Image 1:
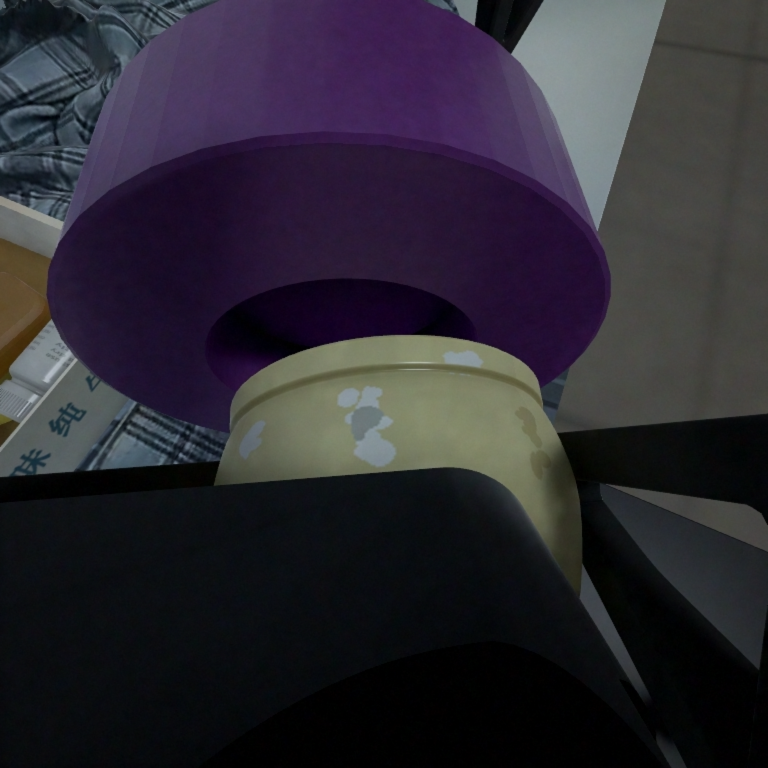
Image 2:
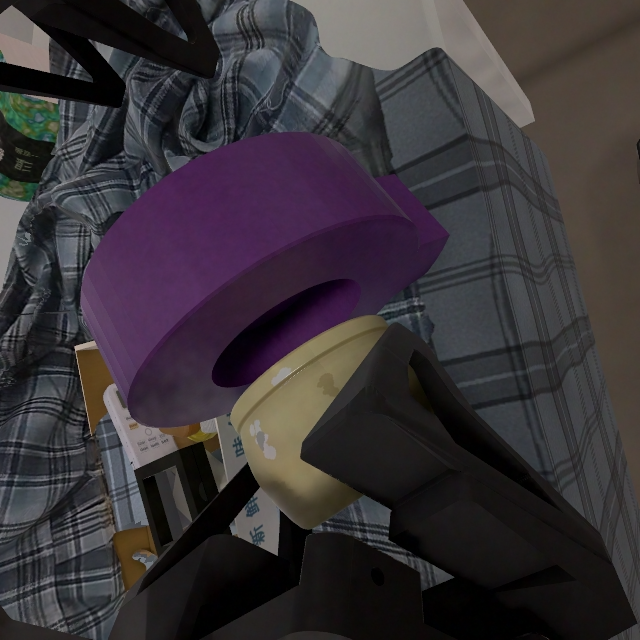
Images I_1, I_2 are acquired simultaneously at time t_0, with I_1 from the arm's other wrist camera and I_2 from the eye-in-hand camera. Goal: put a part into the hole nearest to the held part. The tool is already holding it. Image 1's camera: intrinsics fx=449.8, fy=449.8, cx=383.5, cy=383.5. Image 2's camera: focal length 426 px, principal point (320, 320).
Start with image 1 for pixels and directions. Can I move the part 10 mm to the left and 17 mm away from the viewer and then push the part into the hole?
Yes. It's already straight, so go ahead.
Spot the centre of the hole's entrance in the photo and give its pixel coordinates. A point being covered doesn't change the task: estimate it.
(346, 364)
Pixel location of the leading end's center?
(385, 411)
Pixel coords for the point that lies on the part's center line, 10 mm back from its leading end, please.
(389, 451)
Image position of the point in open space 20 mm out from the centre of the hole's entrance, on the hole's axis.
(348, 427)
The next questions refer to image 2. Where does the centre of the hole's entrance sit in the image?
(290, 336)
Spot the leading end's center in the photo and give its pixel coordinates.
(309, 370)
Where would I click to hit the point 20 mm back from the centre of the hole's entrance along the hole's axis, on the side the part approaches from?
(314, 372)
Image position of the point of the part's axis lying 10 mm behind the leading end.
(323, 391)
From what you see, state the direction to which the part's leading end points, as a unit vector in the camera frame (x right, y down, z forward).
[-0.55, -0.77, 0.32]
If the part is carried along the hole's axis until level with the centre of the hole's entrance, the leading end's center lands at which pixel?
(279, 325)
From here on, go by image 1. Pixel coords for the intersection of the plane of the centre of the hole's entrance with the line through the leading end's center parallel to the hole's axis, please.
(379, 331)
